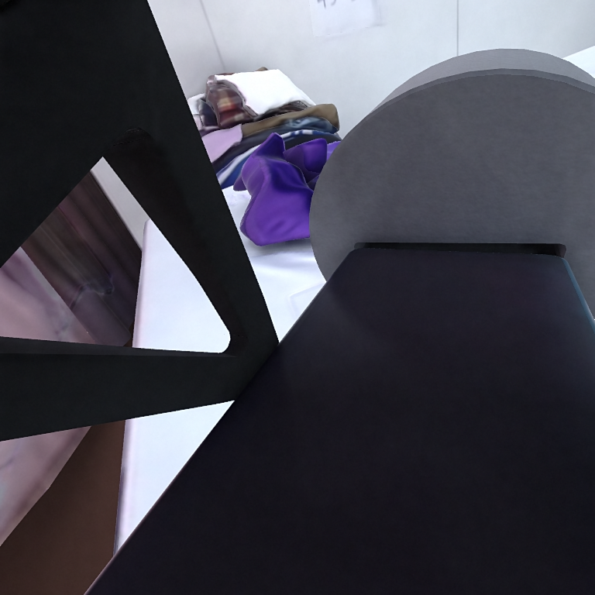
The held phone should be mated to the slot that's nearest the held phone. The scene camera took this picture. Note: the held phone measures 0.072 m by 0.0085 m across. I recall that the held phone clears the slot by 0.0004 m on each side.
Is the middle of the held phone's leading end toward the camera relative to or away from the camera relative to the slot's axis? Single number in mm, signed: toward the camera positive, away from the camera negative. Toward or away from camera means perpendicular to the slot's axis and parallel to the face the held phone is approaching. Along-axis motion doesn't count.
0

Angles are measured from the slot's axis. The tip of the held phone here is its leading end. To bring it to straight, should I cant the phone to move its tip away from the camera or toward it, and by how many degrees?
Tip toward the camera, 8°

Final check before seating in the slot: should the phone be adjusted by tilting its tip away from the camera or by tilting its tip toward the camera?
It should be adjusted by tilting its tip 8° toward the camera.

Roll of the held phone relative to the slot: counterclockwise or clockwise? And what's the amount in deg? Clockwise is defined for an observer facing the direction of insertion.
1° clockwise

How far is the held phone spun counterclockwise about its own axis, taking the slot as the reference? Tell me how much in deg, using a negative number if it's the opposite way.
-1

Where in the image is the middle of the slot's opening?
(443, 253)

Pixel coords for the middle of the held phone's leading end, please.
(442, 258)

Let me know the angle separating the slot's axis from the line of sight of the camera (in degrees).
33

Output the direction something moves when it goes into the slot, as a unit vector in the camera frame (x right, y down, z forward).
[0.42, -0.64, 0.64]

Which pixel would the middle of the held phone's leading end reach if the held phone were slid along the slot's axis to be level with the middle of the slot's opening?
(443, 253)
